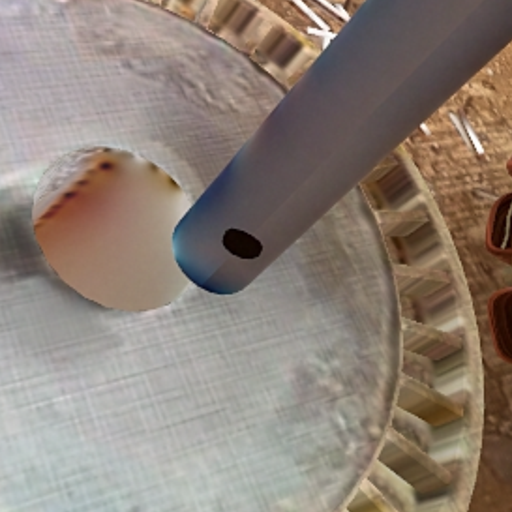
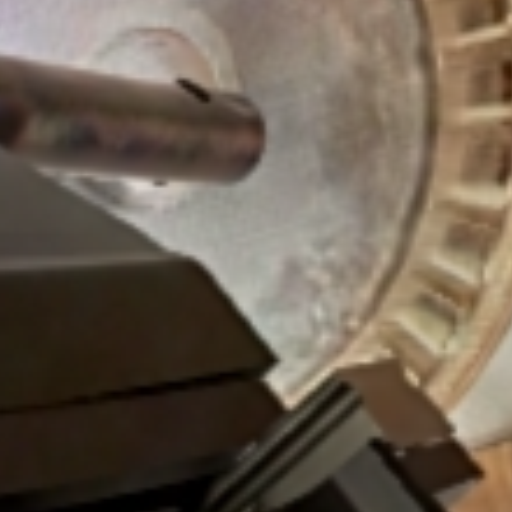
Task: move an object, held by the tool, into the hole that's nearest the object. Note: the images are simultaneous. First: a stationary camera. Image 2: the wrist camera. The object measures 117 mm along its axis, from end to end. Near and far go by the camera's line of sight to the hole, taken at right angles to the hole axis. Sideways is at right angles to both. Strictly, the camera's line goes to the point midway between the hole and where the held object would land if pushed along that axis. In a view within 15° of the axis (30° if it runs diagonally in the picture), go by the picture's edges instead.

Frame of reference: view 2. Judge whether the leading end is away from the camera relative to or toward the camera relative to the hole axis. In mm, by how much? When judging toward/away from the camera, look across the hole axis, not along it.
15.1 mm toward
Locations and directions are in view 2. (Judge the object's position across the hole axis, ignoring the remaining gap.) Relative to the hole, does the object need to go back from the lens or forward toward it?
Back from the lens, 15.1 mm.
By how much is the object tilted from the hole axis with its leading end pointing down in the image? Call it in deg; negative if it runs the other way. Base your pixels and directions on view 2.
1
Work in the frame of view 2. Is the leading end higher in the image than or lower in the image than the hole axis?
lower
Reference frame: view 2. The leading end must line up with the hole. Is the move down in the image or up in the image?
up
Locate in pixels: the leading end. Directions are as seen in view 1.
(213, 253)
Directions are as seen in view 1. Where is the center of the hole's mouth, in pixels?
(119, 224)
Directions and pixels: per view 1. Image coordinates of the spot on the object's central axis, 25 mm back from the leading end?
(295, 167)
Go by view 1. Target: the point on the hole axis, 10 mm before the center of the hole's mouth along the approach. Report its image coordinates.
(145, 191)
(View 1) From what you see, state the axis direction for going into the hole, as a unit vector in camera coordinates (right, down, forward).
[-0.34, 0.57, 0.75]
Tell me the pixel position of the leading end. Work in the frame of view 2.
(226, 138)
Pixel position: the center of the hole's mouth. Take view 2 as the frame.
(144, 116)
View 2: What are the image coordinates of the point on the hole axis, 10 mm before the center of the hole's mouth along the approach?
(104, 111)
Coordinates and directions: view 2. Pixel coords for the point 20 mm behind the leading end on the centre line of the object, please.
(144, 129)
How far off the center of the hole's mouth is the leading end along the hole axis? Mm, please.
0.2 mm
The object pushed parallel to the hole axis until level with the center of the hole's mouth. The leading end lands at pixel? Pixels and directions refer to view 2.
(227, 138)
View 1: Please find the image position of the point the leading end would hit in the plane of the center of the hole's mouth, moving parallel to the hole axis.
(212, 253)
